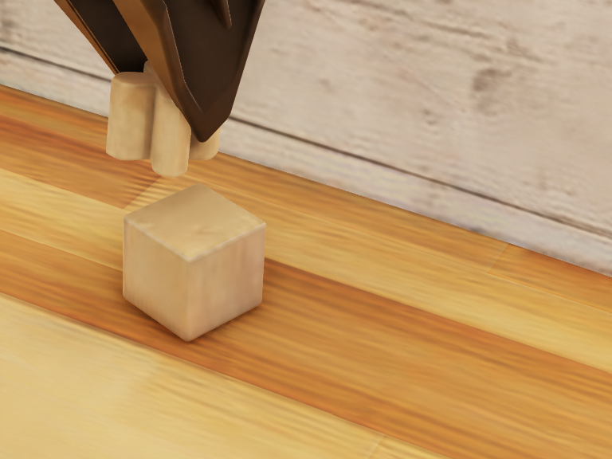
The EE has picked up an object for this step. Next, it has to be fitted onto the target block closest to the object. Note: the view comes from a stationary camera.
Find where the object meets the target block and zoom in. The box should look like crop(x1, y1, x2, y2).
crop(0, 0, 340, 340)
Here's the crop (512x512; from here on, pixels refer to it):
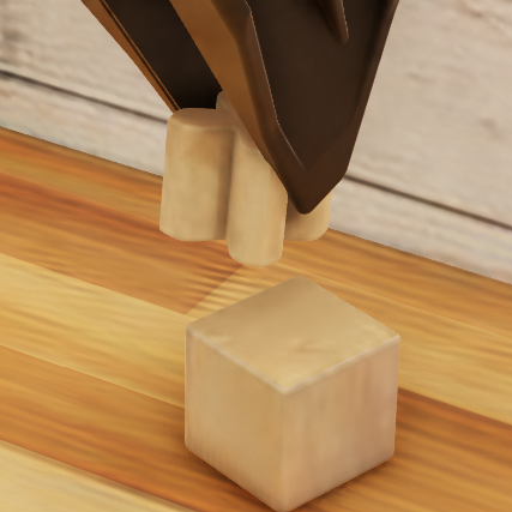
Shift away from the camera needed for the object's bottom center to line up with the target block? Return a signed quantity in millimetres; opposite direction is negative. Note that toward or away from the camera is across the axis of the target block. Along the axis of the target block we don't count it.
-16
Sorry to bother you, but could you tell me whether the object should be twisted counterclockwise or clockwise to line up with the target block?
Clockwise
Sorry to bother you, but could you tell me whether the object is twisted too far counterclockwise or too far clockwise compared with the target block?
Counterclockwise
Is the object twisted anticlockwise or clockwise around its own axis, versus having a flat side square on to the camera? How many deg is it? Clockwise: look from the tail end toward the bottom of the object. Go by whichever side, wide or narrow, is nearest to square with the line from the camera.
Clockwise, 31°
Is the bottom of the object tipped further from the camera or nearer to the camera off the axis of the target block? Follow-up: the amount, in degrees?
Nearer, 5°
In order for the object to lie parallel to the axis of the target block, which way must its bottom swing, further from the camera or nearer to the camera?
Further
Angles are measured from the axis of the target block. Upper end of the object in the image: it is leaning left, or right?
right
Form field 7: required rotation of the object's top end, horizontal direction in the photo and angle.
Left, 4°
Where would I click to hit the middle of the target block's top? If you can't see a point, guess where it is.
[293, 327]
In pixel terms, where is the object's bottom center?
[243, 232]
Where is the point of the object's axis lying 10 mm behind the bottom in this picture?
[248, 185]
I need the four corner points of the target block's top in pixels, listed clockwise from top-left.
[182, 322], [300, 269], [404, 332], [285, 389]
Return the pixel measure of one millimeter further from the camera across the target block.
2.8
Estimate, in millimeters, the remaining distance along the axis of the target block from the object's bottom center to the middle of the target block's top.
12 mm
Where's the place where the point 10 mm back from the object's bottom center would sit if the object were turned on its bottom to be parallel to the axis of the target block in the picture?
[244, 187]
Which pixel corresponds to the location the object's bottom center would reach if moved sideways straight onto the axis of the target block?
[295, 275]
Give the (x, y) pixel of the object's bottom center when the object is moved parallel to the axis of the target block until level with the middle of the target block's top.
[242, 283]
